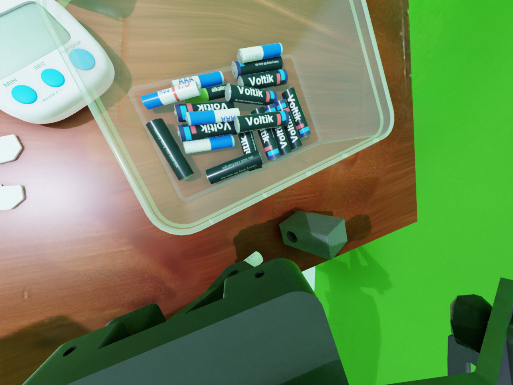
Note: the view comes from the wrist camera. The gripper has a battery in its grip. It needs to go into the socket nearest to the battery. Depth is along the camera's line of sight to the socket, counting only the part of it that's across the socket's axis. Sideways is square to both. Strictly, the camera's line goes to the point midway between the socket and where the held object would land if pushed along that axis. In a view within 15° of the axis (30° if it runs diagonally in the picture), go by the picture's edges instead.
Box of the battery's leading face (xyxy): [255, 250, 263, 261]

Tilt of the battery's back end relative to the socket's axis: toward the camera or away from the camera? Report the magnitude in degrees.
Can't tell exactly from this view: somewhere between 23 degrees toward and 5 degrees away. A closer look or another angle would help.
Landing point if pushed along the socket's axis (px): [288, 232]

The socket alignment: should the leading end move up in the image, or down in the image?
Down

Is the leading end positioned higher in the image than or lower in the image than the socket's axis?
Higher
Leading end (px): [259, 256]
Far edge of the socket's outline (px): [288, 239]
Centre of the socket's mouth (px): [291, 237]
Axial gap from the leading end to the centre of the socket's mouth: 39.7 mm
